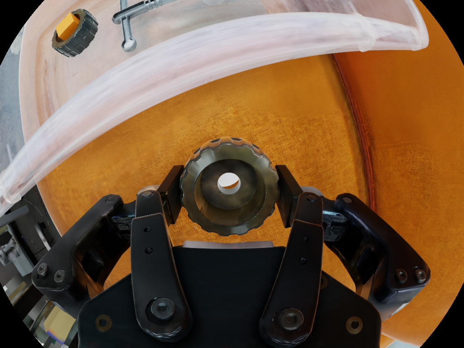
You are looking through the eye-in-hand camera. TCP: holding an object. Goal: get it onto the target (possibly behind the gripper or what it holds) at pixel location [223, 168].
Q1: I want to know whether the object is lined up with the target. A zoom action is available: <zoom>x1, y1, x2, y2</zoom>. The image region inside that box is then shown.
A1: <zoom>140, 90, 280, 230</zoom>
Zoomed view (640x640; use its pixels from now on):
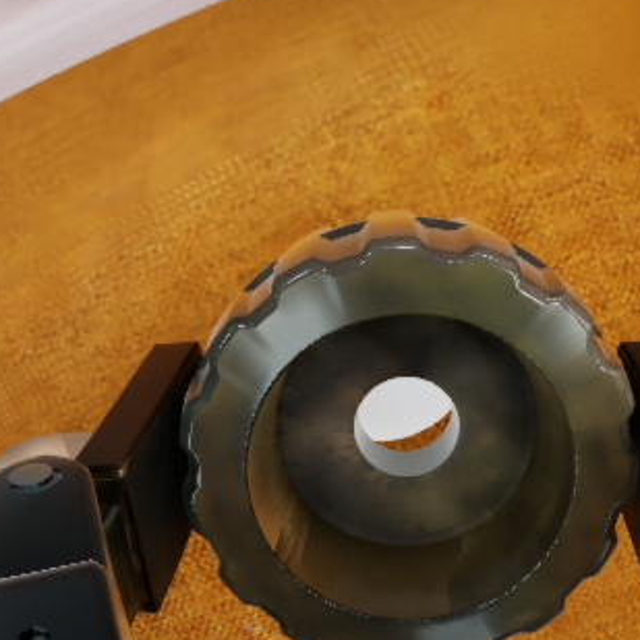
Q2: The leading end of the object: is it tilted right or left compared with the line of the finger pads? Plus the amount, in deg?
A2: left, 3 degrees
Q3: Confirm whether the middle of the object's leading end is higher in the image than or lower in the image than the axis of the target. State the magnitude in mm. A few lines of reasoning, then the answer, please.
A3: Leading end at [404, 404], target at [379, 357]
Gap along the axis ≈ 2.6 mm
Pushed straight on, it lands at [403, 400]
Its miss has a component of 43.0 px down in the image
Scale that way ≈ 6.1 px/mm
Offset = 43.0 / 6.1 = 7.0 mm
=> lower, 7.0 mm
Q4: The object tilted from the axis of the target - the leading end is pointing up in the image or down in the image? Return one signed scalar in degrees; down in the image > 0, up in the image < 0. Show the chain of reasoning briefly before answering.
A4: Leading end at [404, 404]
30 mm back along its center line: [411, 474]
If it were straight, that would be at [417, 461]
The difference has a component of 12.9 px down in the image
At about 7.74 px/mm, that's 12.9 / 7.74 = 1.7 mm
Its tail end leans asin(1.7 / 30) = 3° that way, so its leading end points up in the image
=> -3
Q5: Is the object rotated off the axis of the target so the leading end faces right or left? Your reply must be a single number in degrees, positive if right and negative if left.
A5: +1
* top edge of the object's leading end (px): [404, 209]
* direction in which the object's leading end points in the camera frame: [-0.05, -0.26, 0.96]
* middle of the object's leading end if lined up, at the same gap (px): [380, 360]
